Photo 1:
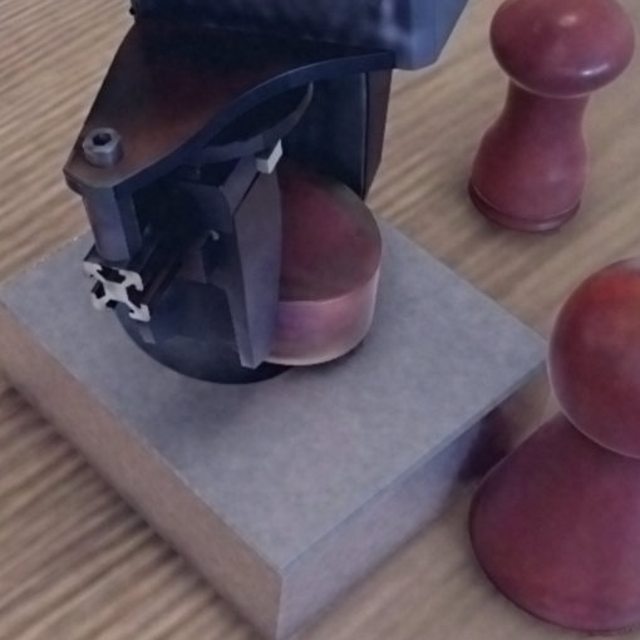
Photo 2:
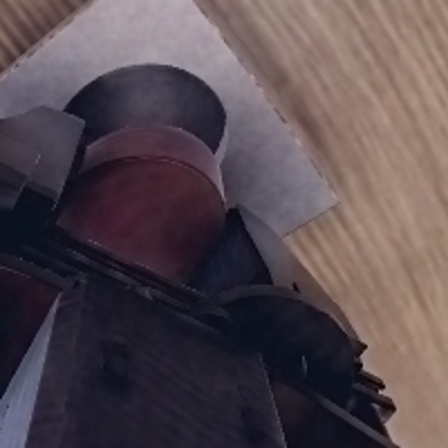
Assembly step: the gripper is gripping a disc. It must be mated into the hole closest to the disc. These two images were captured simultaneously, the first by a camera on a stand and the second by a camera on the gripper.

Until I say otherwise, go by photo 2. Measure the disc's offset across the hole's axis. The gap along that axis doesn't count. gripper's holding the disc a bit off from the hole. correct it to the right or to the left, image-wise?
to the left
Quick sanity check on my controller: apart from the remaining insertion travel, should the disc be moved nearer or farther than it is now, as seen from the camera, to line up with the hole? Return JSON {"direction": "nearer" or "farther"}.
{"direction": "nearer"}
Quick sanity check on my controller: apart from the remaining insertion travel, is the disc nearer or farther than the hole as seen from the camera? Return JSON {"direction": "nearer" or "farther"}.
{"direction": "farther"}
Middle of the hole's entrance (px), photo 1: (212, 299)
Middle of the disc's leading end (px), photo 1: (273, 289)
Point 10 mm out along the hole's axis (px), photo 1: (213, 265)
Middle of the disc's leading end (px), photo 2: (138, 195)
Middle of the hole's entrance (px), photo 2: (137, 146)
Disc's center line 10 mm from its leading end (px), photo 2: (135, 217)
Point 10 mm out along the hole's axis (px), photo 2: (133, 164)
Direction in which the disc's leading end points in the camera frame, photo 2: [0.13, -0.51, 0.85]
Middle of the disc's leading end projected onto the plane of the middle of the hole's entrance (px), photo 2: (138, 192)
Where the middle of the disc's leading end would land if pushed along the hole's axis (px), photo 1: (273, 295)
